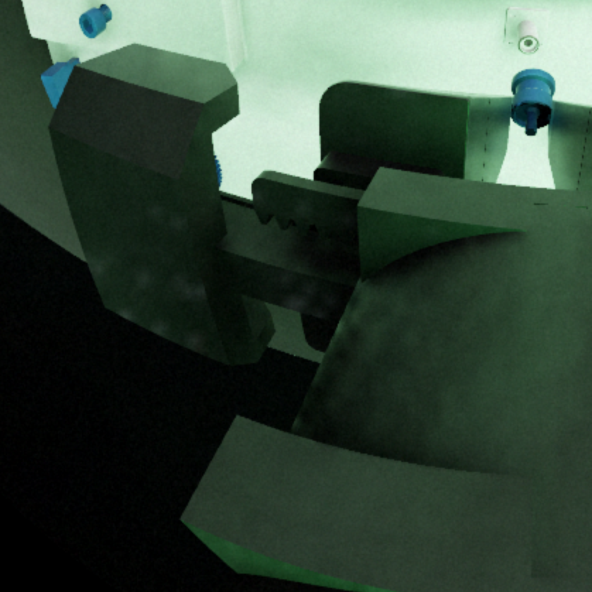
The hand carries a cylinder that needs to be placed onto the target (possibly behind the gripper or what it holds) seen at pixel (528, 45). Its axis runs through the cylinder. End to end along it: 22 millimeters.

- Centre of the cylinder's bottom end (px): [533, 83]
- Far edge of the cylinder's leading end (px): [536, 98]
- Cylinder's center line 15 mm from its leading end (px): [531, 116]
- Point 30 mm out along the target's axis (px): [534, 85]
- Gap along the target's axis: 3.1 cm
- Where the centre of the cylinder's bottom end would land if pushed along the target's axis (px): [528, 41]

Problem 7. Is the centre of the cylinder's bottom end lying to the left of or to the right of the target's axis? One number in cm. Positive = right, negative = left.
0.0

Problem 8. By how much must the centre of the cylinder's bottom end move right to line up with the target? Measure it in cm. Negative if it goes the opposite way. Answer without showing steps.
0.0

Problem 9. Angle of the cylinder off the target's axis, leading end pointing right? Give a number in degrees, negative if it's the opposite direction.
7.3

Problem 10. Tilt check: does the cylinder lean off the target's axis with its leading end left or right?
Right

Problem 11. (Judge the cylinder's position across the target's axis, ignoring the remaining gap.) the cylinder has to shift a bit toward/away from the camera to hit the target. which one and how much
away, 2 mm

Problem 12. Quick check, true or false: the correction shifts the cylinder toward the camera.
False

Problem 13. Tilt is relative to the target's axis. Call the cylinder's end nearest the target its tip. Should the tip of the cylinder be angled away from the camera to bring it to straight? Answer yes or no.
yes
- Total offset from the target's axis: 0.2 cm
